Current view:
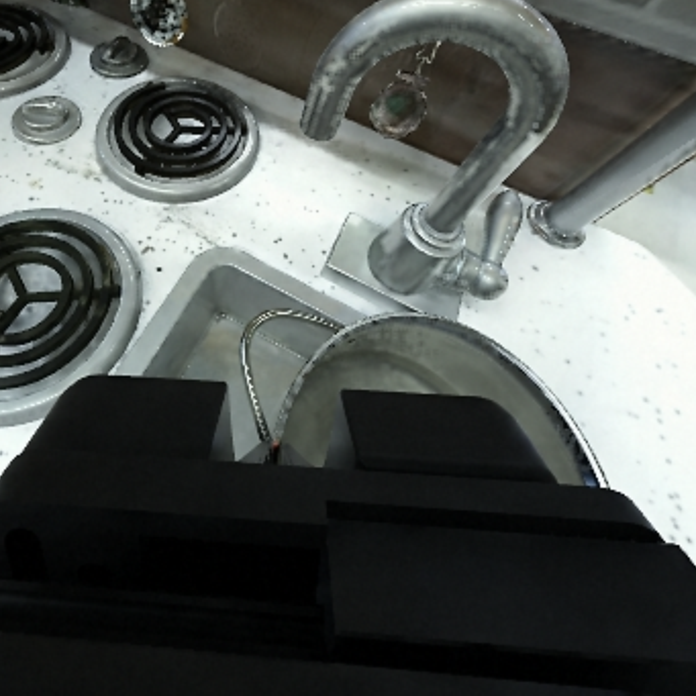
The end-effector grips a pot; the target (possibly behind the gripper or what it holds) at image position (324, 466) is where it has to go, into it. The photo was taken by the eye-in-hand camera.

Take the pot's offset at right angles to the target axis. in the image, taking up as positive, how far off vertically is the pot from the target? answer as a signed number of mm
-8.9 mm
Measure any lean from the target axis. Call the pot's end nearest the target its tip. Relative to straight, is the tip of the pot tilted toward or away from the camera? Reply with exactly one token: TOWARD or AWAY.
TOWARD
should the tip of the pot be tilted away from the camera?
yes
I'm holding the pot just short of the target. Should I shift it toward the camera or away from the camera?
I should shift it toward the camera.
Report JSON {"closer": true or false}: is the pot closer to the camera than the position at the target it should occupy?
{"closer": false}
